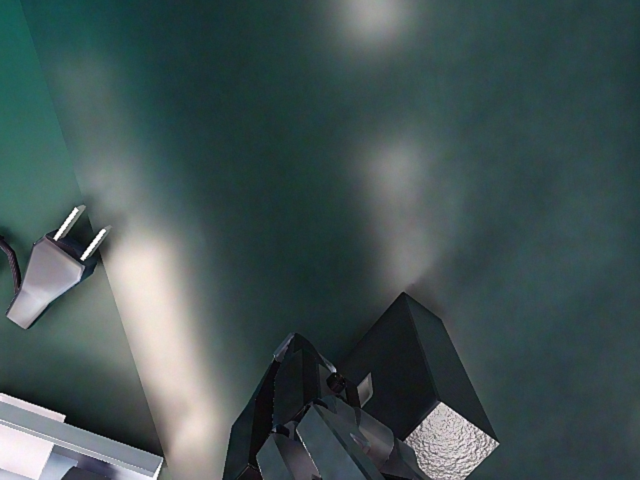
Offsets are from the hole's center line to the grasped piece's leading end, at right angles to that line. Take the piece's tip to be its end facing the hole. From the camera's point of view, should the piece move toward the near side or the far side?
Toward the far side.

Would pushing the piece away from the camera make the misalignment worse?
No

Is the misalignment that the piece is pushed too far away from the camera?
No

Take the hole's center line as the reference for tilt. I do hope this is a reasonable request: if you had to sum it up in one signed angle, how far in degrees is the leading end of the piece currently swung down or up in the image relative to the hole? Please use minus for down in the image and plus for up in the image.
-4°
